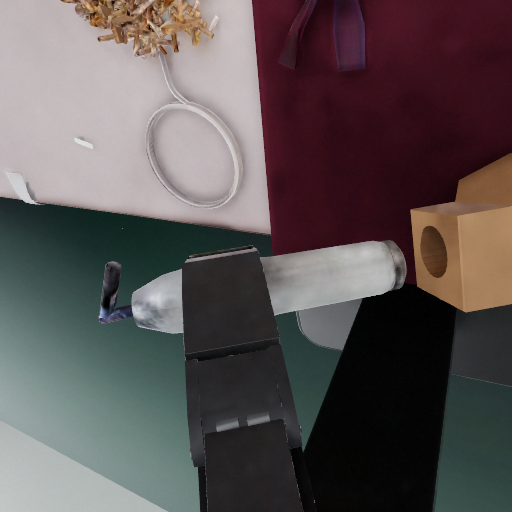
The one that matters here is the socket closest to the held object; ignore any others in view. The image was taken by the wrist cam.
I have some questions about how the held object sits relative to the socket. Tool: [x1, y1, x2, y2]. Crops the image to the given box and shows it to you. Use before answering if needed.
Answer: [232, 90, 512, 370]
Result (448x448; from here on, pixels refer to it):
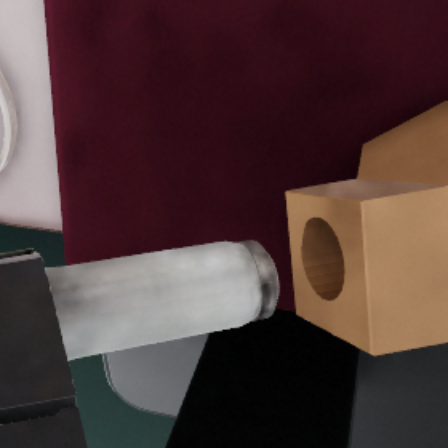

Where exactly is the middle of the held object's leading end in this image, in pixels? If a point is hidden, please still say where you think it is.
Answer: x=266, y=277

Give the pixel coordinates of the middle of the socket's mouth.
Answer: x=321, y=258

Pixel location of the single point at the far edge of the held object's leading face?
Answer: x=253, y=279

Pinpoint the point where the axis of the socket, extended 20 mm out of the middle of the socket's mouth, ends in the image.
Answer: x=258, y=270

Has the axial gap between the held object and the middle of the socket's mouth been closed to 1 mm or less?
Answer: No

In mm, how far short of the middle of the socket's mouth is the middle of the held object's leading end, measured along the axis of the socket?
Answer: 20.9 mm

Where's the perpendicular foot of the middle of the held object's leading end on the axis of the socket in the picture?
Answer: x=255, y=270

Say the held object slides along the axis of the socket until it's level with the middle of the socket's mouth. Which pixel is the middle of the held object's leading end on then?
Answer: x=335, y=265

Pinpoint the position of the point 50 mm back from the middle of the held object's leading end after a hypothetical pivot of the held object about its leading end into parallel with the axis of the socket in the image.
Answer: x=99, y=307

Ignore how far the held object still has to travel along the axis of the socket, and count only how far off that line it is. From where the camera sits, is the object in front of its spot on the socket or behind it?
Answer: in front

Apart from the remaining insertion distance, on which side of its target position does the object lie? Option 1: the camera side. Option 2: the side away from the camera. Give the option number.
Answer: 1

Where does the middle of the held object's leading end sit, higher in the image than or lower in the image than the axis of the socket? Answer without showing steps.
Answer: Lower

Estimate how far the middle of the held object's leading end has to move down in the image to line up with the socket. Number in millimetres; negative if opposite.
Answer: -2.7
